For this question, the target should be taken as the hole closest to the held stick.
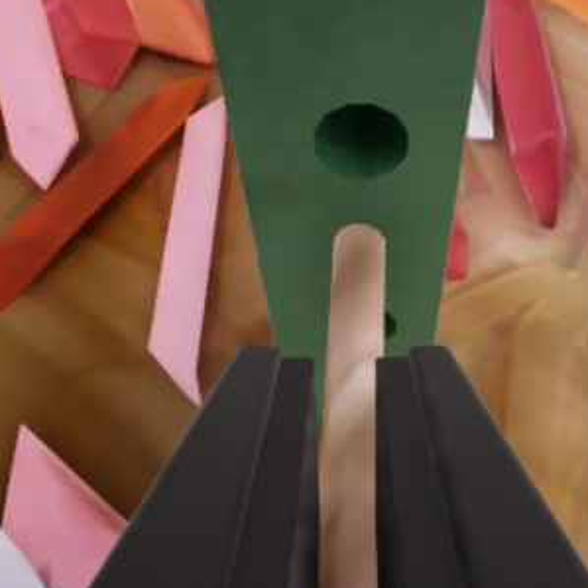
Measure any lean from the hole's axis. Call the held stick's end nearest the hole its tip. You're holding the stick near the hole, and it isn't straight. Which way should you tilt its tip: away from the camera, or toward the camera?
toward
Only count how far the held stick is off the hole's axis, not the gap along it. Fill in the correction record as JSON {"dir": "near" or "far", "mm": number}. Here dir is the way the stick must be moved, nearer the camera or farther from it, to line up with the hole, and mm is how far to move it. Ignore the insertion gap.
{"dir": "near", "mm": 5.5}
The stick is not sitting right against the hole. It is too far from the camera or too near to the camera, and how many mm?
Too far from the camera, by 5.5 mm.
